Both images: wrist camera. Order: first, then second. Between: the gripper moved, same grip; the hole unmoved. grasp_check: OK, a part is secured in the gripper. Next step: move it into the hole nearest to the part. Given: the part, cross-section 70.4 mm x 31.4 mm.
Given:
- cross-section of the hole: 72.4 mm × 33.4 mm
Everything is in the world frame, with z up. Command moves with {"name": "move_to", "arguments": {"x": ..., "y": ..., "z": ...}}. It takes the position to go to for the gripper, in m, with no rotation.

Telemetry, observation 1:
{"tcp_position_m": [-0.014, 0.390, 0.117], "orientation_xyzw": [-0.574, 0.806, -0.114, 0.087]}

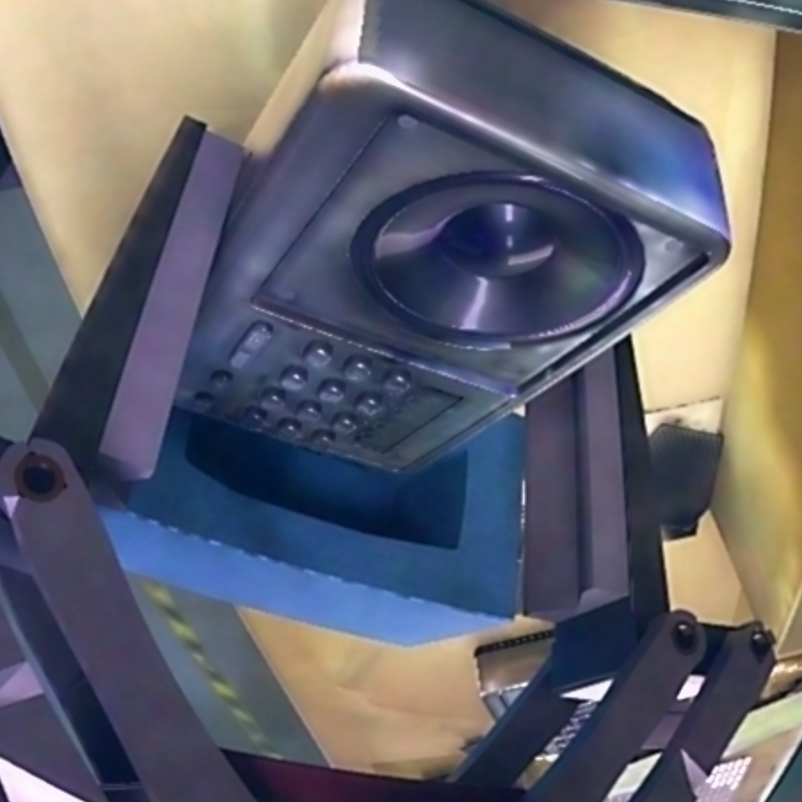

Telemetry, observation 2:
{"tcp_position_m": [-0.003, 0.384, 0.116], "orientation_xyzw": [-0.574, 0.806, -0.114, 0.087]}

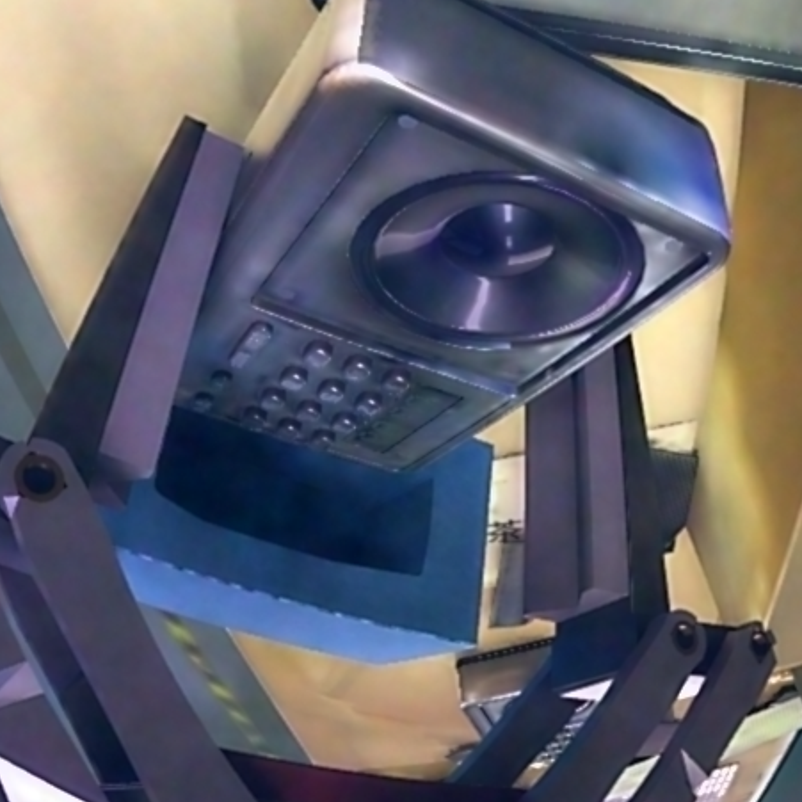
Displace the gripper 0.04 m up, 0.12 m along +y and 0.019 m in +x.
{"name": "move_to", "arguments": {"x": 0.016, "y": 0.504, "z": 0.156}}
